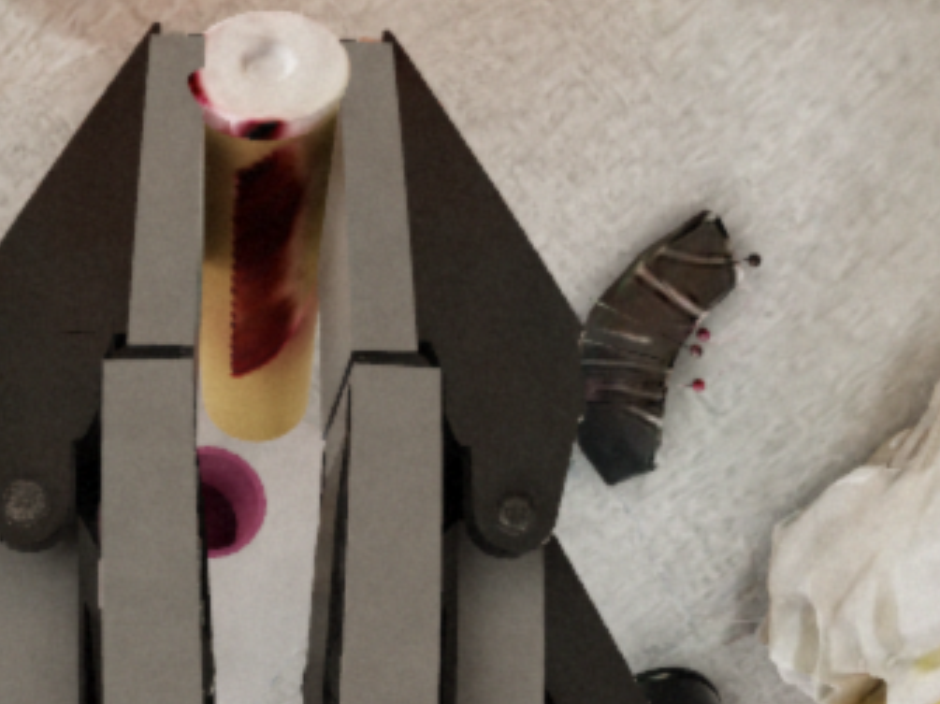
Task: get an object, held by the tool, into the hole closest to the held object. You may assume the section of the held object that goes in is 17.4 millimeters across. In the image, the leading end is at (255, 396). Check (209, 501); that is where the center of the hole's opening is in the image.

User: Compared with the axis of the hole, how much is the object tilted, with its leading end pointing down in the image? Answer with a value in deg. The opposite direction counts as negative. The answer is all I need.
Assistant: 8
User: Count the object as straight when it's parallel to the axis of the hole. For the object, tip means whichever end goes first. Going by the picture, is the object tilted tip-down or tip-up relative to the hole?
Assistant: tip-down
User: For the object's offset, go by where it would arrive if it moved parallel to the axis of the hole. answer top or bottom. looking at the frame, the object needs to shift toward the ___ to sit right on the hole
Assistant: bottom
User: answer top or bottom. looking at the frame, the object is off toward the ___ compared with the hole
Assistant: top
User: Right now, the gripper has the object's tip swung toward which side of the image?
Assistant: Right
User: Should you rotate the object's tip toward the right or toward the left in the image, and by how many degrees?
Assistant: Toward the left, 13°
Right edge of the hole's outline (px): (259, 504)
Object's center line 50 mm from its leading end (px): (262, 191)
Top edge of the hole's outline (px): (210, 453)
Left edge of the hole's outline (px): (159, 497)
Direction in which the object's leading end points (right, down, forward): [0.00, 0.61, 0.79]
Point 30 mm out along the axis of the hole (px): (246, 452)
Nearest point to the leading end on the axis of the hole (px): (254, 442)
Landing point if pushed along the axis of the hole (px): (211, 462)
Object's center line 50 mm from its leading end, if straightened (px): (357, 241)
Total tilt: 15°
